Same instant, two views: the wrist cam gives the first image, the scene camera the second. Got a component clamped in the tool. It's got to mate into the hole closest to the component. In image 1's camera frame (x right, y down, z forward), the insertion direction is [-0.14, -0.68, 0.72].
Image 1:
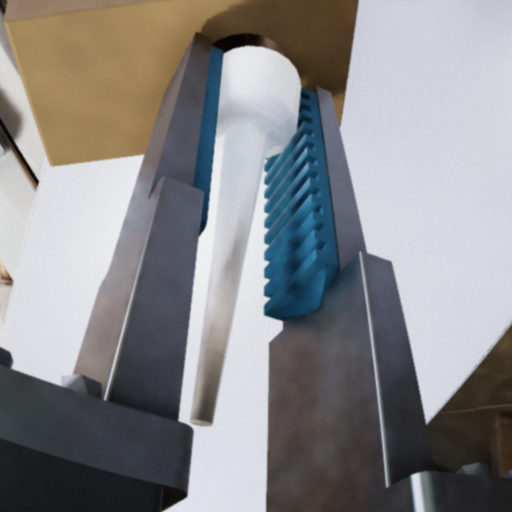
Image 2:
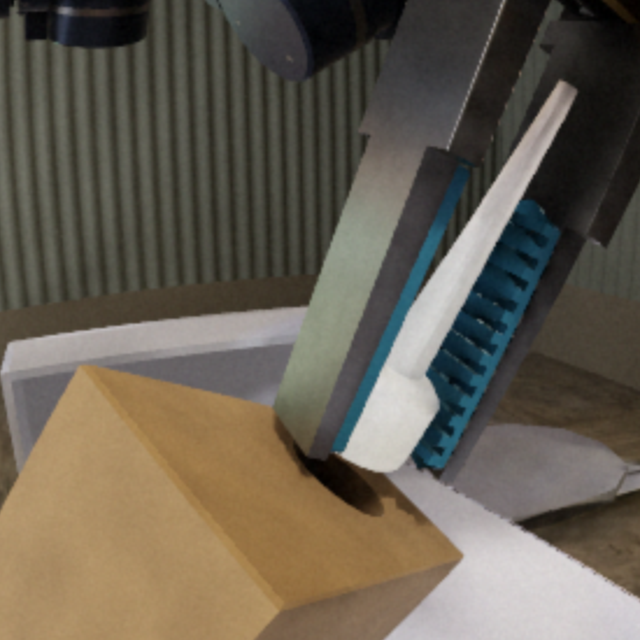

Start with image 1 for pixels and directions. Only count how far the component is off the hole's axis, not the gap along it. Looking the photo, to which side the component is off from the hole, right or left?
Right

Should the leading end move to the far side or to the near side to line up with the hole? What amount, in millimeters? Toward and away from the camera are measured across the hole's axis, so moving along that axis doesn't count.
far side, 2.6 mm

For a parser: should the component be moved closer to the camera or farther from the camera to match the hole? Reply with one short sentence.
It should be moved farther from the camera.

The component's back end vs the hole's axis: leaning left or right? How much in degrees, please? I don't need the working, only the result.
left, 16.8 degrees
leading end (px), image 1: x=254, y=81
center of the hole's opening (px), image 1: x=239, y=71
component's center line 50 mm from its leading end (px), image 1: x=221, y=297
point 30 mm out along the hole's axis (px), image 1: x=269, y=175
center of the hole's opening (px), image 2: x=339, y=477
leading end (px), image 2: x=357, y=436
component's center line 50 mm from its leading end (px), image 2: x=505, y=194
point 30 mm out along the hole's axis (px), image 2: x=445, y=346
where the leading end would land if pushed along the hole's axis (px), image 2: x=333, y=466
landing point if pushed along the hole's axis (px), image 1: x=247, y=60
